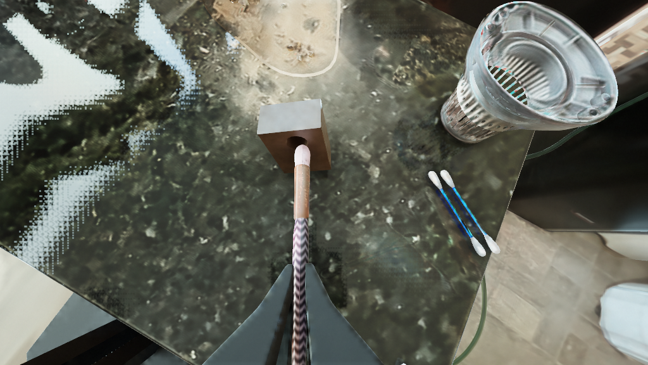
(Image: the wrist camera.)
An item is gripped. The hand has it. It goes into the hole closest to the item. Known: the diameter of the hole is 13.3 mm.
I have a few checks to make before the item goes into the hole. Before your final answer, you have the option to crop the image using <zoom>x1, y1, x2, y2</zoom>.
<zoom>260, 110, 360, 210</zoom>
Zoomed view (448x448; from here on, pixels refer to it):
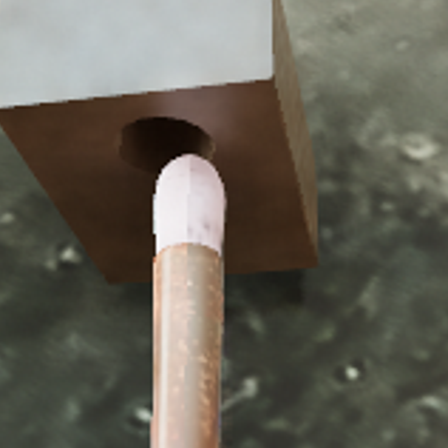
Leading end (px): [190, 159]
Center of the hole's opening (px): [164, 147]
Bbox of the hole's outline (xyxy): [114, 117, 213, 174]
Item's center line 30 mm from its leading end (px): [187, 361]
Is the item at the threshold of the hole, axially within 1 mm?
Yes
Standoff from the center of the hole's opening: 0.05 cm
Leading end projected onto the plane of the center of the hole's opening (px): [190, 156]
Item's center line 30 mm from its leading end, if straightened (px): [185, 363]
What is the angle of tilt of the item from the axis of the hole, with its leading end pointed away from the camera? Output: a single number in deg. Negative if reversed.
1
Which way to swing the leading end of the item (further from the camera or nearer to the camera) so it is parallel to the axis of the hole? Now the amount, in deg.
Nearer, 1°
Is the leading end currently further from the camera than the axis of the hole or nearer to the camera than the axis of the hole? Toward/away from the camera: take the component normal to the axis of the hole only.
Further
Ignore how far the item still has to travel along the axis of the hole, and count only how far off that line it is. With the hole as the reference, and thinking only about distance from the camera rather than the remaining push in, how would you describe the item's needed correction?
Closer to the camera
